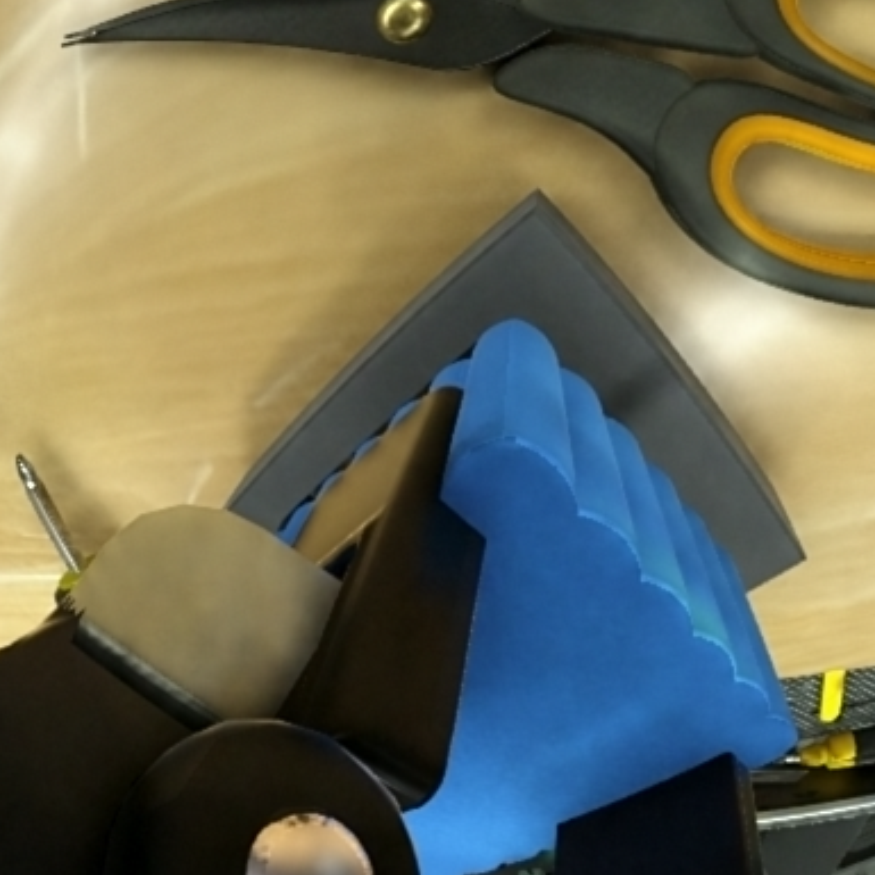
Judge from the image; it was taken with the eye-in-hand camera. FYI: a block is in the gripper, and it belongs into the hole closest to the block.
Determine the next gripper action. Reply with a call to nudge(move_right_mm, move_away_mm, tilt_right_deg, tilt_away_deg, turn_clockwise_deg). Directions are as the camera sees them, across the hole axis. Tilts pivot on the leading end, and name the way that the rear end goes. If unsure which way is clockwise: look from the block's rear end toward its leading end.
nudge(-0.5, 13.7, -1, 2, 0)
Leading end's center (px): (457, 588)
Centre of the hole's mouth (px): (465, 528)
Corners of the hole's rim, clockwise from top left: (265, 536), (507, 315), (690, 520), (439, 666)
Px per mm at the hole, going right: 5.4
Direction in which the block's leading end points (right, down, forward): [0.06, -0.61, 0.79]
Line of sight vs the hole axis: 38°

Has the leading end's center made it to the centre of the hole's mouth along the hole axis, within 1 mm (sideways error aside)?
No
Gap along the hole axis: 30.3 mm
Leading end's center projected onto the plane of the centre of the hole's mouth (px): (479, 468)
